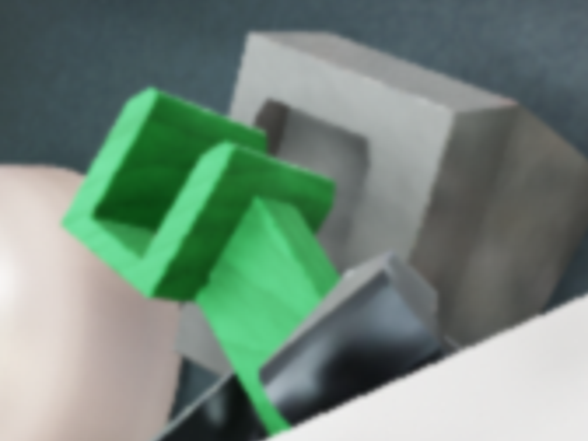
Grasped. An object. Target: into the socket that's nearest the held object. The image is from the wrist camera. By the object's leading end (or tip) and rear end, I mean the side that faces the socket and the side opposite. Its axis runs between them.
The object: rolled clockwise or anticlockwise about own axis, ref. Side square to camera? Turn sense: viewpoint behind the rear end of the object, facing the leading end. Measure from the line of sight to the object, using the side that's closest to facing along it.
clockwise
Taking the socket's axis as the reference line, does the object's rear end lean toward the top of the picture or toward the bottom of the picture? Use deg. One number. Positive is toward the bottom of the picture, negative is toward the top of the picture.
-14
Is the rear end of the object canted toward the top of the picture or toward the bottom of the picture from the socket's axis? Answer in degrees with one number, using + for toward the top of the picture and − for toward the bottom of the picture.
14
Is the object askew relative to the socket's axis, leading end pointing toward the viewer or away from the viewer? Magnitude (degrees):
7° away
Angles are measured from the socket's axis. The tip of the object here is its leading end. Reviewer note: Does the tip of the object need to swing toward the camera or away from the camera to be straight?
The tip needs to swing 7° toward the camera.
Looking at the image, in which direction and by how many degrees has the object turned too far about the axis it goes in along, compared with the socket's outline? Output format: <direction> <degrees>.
clockwise 10
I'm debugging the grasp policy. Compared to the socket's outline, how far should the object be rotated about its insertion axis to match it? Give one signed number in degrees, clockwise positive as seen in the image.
-10°
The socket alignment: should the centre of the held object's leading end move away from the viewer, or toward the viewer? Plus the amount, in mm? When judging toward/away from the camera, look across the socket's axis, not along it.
1.2 mm away
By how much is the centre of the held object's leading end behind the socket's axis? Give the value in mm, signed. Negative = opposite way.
-1.2
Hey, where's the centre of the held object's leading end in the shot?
(264, 219)
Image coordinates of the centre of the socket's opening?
(296, 194)
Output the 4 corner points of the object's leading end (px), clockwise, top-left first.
(258, 128), (344, 188), (269, 311), (189, 248)
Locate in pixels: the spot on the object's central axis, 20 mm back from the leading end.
(208, 205)
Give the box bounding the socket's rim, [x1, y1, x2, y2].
[224, 94, 376, 295]
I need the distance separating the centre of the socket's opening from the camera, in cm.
23.3 cm
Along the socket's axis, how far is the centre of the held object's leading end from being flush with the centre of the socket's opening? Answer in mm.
15.3 mm
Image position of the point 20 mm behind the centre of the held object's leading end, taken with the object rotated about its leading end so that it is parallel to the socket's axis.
(203, 234)
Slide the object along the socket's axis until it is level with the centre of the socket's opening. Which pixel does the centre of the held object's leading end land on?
(304, 209)
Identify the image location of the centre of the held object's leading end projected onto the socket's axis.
(255, 203)
